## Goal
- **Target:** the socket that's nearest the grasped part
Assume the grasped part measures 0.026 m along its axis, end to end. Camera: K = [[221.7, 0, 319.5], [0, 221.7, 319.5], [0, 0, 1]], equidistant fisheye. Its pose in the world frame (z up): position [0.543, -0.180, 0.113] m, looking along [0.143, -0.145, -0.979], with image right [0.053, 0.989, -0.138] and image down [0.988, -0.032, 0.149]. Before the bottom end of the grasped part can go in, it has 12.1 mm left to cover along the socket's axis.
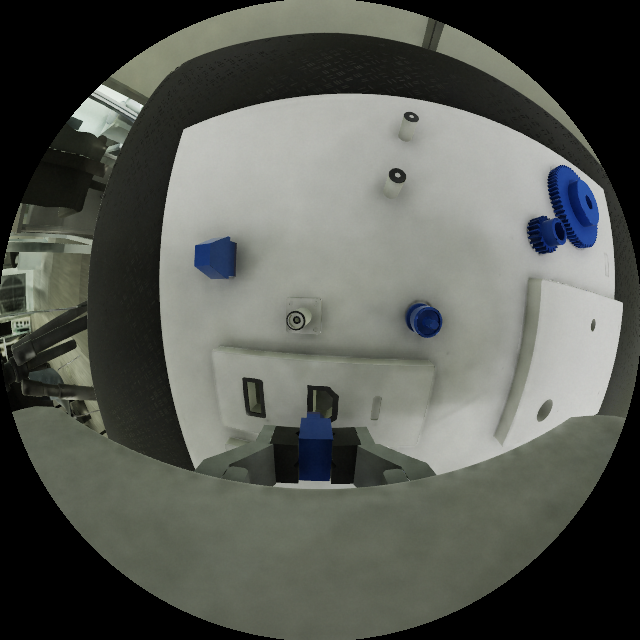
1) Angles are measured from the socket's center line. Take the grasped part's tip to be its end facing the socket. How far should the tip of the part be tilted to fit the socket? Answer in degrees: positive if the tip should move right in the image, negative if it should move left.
+8°
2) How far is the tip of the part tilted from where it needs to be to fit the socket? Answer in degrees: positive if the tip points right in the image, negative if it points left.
-8°
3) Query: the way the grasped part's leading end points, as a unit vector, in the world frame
[0.09, -0.16, -0.98]
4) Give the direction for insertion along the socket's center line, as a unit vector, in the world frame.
[0.00, 0.00, -1.00]
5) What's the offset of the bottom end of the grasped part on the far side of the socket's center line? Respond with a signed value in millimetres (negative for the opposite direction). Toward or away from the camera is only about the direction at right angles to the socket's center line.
4.7
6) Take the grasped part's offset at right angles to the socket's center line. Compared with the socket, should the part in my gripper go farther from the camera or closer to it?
It should go closer to the camera.
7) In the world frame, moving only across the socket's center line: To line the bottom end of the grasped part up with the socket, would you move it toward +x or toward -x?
-x
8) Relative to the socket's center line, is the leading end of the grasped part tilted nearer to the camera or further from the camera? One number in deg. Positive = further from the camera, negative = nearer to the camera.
7
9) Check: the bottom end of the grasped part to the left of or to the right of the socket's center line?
left
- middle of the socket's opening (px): [322, 406]
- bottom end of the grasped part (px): [315, 427]
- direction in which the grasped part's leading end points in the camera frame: [-0.02, -0.05, 1.00]
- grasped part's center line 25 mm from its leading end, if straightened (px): [304, 463]
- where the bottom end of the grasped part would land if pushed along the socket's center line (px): [318, 413]
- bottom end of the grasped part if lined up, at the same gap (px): [318, 419]
